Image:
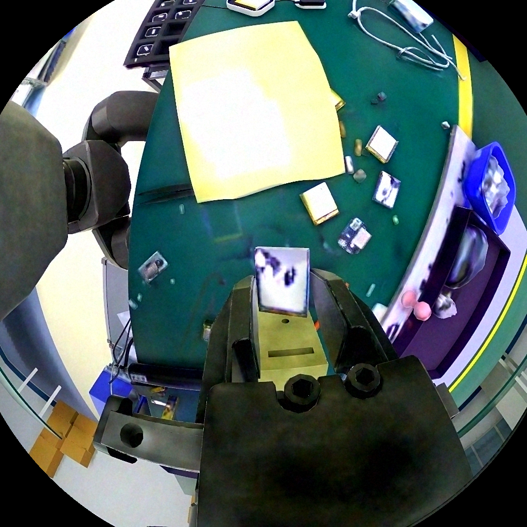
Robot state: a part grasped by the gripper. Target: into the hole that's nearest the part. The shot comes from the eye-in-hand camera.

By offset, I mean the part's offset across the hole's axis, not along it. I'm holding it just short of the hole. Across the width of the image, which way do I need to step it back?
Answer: To the right.

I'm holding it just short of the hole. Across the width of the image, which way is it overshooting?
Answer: To the left.

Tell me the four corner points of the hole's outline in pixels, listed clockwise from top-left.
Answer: (267, 350), (312, 346), (314, 353), (268, 357)

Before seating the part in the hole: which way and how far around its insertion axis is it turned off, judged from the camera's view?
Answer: clockwise 23°

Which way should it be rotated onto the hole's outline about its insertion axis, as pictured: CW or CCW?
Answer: CCW

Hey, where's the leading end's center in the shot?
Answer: (282, 313)

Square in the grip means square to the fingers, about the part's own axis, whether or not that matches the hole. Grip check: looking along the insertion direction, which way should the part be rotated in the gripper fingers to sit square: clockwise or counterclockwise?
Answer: Counterclockwise

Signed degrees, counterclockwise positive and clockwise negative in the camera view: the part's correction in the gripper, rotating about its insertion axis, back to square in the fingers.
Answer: 24°

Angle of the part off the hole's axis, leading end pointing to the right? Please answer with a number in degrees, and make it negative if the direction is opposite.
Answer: 0

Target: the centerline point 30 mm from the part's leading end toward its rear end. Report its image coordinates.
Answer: (281, 259)

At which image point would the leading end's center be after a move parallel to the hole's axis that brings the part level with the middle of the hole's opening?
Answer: (283, 353)

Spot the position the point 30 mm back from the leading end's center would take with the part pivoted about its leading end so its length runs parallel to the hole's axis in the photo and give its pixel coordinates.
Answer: (281, 261)

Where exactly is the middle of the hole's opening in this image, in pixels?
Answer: (291, 352)

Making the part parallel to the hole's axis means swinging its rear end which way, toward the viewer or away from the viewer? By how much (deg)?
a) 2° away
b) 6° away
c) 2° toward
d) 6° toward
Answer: d

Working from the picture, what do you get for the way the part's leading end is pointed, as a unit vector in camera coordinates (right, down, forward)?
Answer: [0.05, 0.97, 0.25]

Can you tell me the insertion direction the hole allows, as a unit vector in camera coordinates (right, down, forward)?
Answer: [0.06, 0.93, 0.35]
